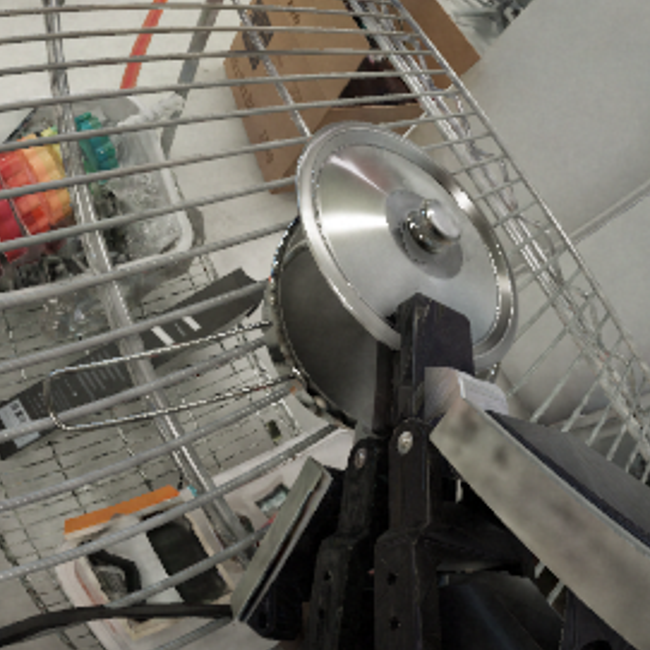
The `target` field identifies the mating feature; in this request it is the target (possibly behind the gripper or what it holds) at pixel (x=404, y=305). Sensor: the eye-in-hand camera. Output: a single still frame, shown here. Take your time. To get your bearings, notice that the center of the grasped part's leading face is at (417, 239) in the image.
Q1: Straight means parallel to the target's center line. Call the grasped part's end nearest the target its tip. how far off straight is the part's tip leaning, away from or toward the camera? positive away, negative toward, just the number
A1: -11°
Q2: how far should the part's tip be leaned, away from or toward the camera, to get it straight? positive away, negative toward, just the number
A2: +11°
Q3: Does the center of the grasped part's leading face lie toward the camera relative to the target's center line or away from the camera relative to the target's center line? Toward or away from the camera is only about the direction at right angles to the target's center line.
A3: away
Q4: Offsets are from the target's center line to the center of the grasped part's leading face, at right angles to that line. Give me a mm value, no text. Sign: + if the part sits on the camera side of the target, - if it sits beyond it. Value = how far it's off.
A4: -4
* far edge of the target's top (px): (473, 252)
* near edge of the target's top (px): (298, 377)
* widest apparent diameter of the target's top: 270 px
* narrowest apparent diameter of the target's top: 212 px
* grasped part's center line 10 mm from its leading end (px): (437, 223)
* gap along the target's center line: 20 mm
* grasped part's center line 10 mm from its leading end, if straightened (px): (434, 226)
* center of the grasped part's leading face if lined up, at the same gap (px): (437, 284)
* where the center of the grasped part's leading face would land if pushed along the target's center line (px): (386, 263)
